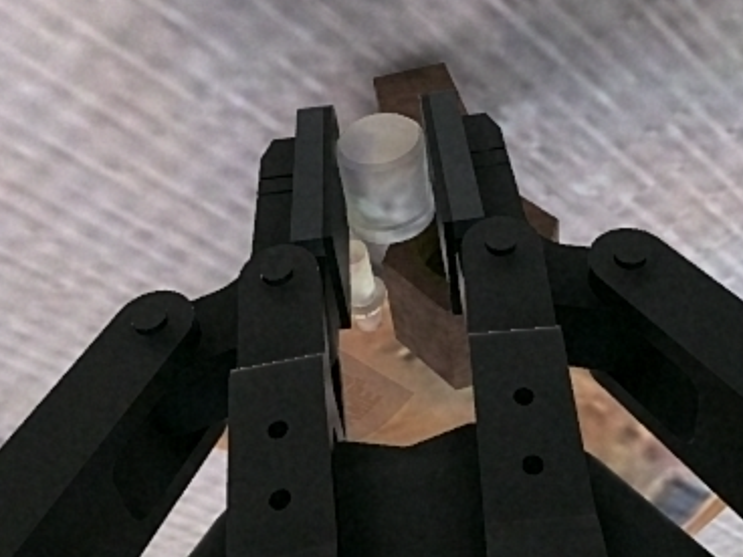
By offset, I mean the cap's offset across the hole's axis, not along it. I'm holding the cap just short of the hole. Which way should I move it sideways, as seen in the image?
Right.

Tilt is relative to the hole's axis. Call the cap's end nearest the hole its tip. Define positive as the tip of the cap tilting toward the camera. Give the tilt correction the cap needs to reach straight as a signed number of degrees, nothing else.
-4

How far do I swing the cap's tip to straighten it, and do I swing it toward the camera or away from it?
4°, away from the camera
